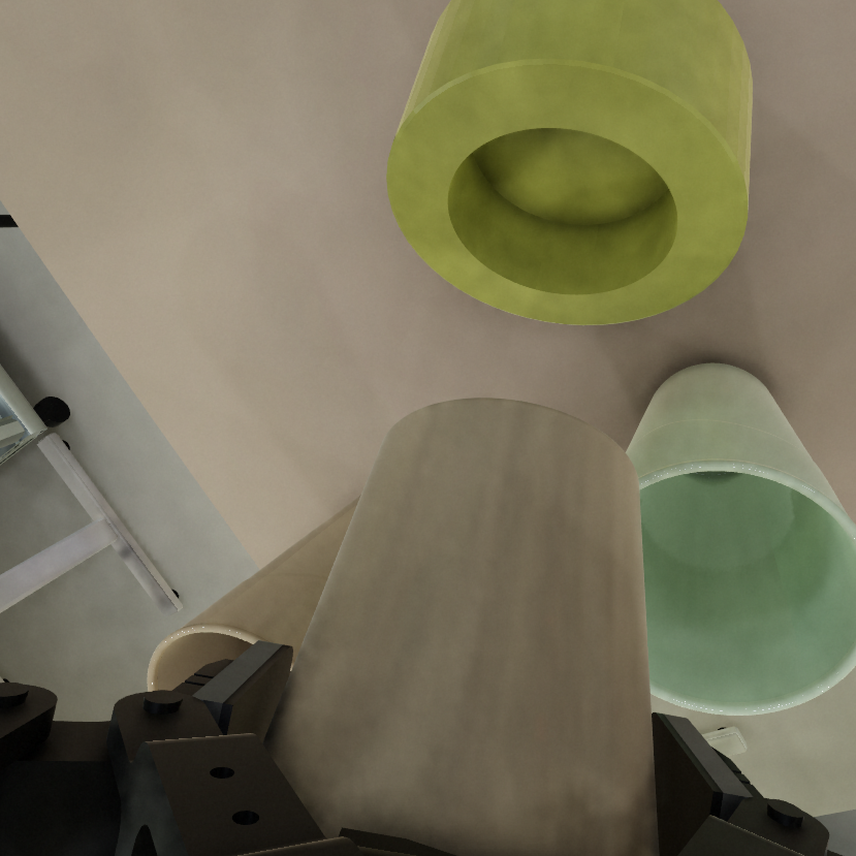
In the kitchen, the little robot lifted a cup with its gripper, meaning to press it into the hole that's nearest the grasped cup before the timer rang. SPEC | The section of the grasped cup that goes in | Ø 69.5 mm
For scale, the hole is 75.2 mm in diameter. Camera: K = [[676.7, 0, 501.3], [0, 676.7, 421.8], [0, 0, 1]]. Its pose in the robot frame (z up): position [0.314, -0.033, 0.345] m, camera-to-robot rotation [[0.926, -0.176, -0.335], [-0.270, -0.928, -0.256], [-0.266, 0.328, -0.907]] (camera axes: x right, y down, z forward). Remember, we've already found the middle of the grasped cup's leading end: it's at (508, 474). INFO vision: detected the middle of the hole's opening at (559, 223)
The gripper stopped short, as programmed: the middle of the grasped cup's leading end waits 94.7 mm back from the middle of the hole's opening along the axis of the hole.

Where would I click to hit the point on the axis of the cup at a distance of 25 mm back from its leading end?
(493, 566)
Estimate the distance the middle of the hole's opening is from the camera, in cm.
23.2 cm
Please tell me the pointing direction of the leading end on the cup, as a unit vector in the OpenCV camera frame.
[0.14, -0.80, 0.58]
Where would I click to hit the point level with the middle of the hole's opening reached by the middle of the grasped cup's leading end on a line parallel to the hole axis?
(563, 195)
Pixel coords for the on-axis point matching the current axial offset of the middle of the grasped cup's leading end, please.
(507, 491)
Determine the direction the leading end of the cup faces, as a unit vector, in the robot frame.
[0.08, 0.55, -0.83]
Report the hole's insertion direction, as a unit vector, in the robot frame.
[0.18, 0.66, -0.73]
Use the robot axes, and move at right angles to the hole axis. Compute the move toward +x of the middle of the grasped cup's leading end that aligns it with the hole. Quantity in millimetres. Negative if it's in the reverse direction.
-5
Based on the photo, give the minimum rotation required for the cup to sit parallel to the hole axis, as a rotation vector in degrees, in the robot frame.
[8, -5, -3]
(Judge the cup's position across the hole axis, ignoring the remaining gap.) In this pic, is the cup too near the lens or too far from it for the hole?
Too near
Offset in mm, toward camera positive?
13 mm
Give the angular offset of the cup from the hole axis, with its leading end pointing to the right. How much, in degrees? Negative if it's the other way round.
-2
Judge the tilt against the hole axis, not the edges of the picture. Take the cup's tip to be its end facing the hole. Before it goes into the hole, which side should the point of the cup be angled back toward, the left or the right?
It should be angled back toward the right.
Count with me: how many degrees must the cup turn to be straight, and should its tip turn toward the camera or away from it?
10 degrees, toward the camera.
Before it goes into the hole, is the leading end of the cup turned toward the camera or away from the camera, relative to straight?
away
